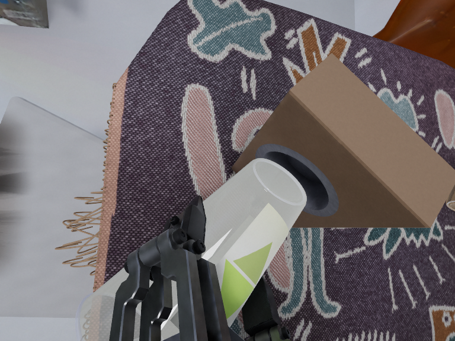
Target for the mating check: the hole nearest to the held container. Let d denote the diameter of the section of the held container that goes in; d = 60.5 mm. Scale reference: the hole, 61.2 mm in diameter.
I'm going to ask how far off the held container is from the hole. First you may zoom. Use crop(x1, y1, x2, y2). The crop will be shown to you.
crop(150, 110, 370, 330)
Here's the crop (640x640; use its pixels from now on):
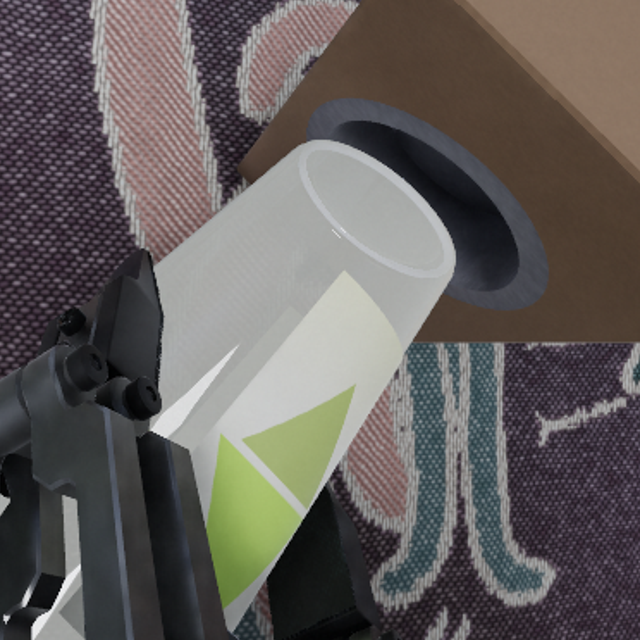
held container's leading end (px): (371, 204)
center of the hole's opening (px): (412, 208)
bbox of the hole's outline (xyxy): [325, 121, 519, 291]
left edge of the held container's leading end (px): (298, 146)
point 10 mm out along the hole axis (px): (389, 233)
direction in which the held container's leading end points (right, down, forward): [0.66, -0.69, 0.31]
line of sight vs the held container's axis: 65.4 degrees
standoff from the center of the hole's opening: 3.3 mm
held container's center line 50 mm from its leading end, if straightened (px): (251, 331)
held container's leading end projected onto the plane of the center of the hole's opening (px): (378, 197)
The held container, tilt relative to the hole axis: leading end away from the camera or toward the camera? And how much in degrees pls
toward, 0.6 degrees
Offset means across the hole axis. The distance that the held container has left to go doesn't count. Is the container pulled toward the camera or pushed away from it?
pushed
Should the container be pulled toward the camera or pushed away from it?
pulled
